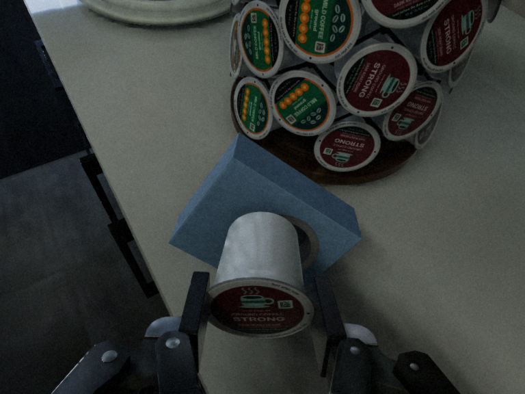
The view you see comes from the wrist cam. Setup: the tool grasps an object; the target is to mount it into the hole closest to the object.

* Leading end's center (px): (262, 234)
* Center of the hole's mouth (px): (277, 247)
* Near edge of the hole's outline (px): (279, 221)
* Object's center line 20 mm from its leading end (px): (260, 266)
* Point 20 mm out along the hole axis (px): (276, 272)
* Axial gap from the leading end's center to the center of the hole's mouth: 15.7 mm
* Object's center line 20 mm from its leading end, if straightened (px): (260, 261)
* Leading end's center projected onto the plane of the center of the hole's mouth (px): (264, 216)
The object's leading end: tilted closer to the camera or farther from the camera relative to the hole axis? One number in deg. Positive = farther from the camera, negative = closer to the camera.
-10
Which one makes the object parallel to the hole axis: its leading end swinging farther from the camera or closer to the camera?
Farther
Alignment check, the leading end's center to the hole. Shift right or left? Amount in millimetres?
8.5 mm right
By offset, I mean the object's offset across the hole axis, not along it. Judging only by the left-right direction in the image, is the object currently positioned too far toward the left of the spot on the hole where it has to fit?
Yes
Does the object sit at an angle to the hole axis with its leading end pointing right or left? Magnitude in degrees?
0°
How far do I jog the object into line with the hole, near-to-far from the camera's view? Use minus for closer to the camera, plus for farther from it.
+22.7 mm
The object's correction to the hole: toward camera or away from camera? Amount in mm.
Away from camera, 22.7 mm.
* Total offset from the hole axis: 24.2 mm
